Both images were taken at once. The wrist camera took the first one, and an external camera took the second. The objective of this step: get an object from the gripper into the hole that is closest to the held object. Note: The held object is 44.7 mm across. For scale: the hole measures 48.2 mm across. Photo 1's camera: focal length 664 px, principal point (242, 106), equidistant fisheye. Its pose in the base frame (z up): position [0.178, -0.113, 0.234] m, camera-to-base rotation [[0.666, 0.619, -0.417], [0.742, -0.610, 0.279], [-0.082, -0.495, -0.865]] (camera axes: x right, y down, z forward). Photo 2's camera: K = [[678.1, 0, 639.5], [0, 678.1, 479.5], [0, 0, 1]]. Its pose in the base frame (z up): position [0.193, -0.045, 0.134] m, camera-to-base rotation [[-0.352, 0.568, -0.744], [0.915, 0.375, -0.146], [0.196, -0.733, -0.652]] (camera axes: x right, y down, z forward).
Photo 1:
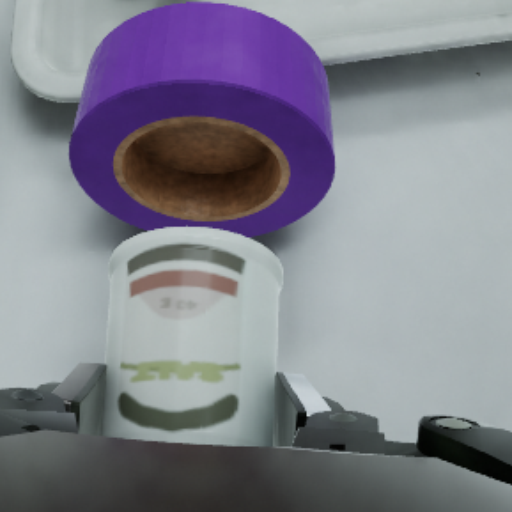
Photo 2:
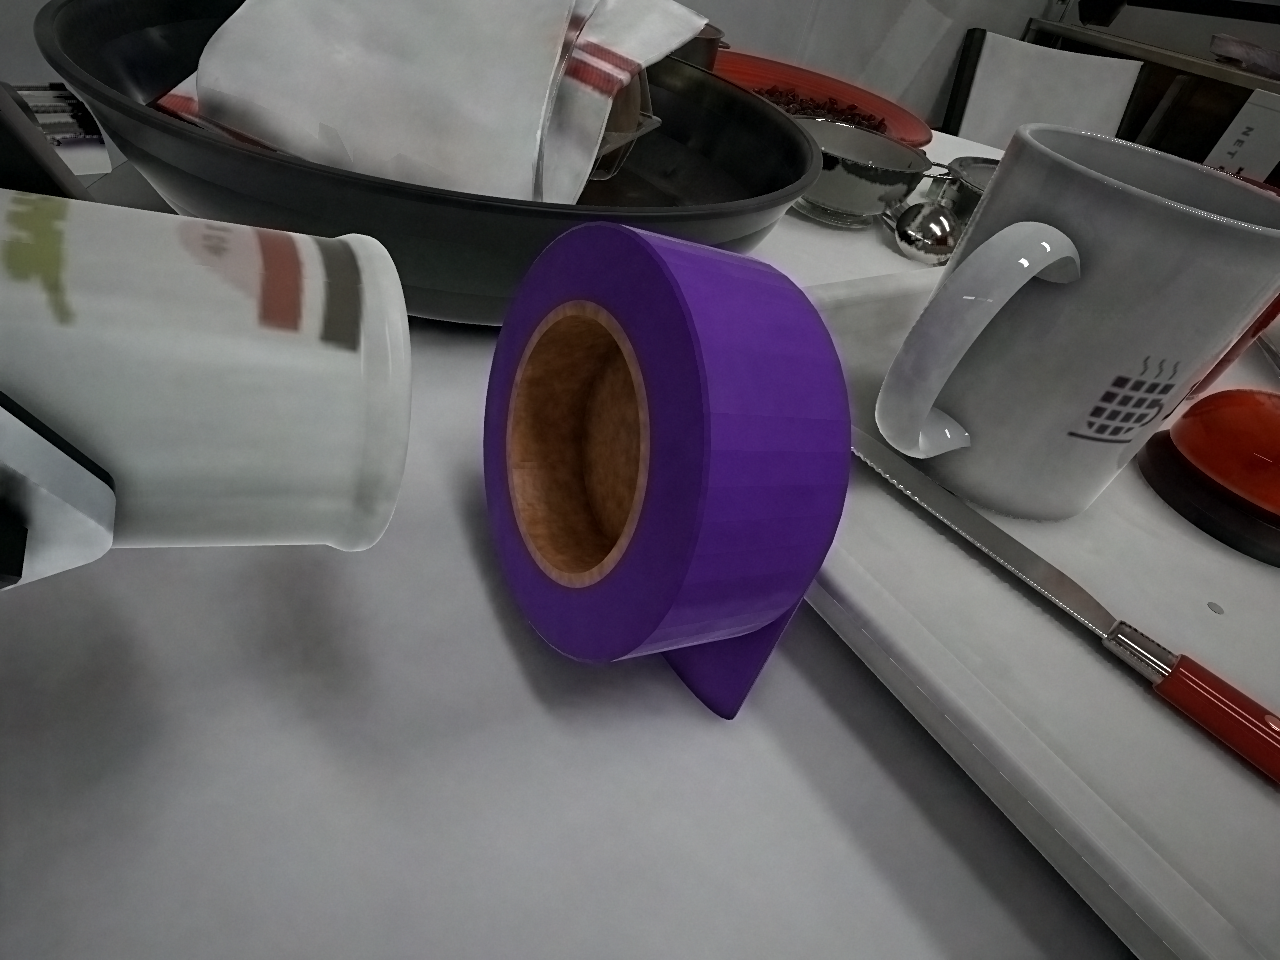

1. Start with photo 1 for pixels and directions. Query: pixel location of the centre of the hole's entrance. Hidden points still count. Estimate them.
(201, 174)
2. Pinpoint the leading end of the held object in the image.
(195, 270)
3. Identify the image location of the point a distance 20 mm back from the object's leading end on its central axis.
(191, 342)
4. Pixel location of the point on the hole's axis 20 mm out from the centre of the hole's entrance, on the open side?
(197, 231)
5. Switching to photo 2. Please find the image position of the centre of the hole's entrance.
(565, 445)
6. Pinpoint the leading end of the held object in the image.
(364, 396)
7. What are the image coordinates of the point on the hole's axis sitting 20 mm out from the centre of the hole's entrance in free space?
(463, 443)
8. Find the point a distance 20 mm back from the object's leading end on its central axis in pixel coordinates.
(202, 386)
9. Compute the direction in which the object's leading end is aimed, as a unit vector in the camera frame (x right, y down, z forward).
[0.80, -0.01, 0.60]
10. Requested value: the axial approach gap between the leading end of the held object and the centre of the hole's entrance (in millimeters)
38
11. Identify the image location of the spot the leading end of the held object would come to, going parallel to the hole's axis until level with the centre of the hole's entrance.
(587, 409)
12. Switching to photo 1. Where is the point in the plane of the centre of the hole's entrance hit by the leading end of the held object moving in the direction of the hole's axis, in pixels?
(203, 154)
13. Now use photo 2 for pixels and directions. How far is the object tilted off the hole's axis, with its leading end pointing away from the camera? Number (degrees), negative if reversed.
1
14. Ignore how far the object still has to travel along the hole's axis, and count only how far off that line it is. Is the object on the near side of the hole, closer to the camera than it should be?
Yes
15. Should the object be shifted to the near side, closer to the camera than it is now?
No
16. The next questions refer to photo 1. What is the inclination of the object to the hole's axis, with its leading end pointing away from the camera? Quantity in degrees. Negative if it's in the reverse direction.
1
